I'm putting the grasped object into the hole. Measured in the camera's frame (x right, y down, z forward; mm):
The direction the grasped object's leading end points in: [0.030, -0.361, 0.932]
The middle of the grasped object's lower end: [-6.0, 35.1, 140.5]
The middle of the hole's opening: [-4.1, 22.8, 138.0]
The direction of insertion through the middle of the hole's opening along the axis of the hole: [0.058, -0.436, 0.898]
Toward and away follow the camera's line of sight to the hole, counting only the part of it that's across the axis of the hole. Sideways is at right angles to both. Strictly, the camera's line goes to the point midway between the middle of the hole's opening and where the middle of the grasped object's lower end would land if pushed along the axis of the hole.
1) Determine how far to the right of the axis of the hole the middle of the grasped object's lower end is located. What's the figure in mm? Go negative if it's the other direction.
-0.1
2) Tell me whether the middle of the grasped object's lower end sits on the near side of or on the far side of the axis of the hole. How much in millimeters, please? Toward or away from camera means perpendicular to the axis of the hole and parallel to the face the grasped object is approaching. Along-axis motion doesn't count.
Far side, 12.3 mm
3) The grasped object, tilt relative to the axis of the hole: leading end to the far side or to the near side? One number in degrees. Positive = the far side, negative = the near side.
5
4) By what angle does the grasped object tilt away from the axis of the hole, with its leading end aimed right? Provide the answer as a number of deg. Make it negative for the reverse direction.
-1
